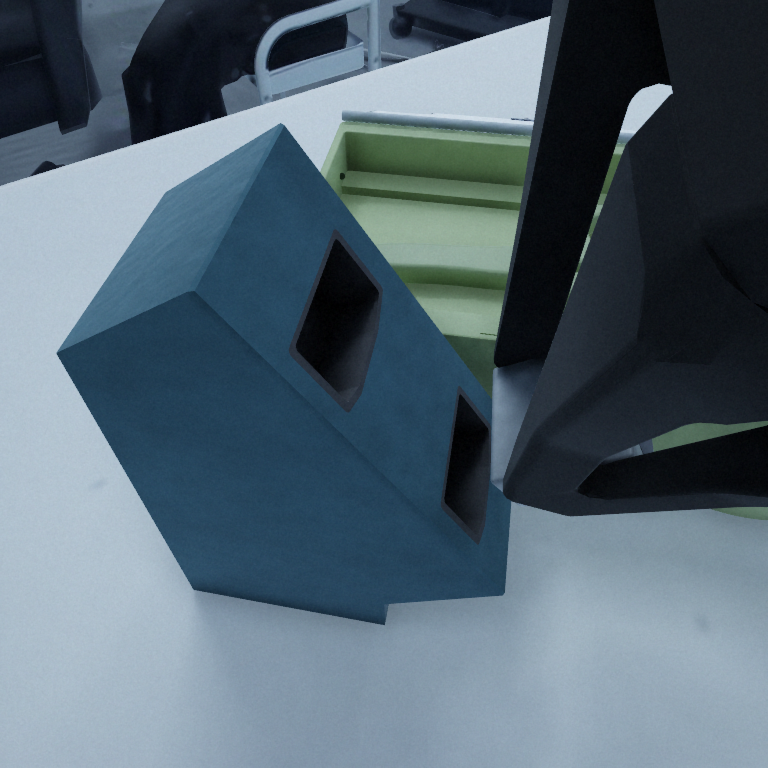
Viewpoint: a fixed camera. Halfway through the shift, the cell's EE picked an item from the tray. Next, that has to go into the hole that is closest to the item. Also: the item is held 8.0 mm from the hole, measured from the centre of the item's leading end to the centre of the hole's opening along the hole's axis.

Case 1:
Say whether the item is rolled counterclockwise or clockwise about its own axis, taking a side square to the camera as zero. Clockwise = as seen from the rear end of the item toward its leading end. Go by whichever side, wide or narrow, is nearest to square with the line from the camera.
clockwise
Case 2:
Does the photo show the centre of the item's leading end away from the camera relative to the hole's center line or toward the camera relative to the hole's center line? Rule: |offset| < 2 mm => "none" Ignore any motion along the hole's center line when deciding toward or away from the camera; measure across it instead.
none
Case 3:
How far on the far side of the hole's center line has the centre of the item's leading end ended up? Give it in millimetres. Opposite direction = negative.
1
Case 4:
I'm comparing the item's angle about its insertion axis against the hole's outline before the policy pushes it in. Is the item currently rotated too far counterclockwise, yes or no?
Yes.
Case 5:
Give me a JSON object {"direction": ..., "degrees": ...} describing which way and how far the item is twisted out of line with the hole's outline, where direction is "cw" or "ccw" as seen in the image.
{"direction": "ccw", "degrees": 9}
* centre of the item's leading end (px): (505, 437)
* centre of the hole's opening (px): (470, 464)
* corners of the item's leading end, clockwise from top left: (491, 367), (520, 398), (520, 509), (488, 482)
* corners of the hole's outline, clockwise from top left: (459, 392), (491, 433), (481, 540), (443, 501)
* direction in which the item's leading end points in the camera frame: [-0.81, 0.23, 0.53]
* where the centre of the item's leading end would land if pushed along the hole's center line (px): (469, 444)
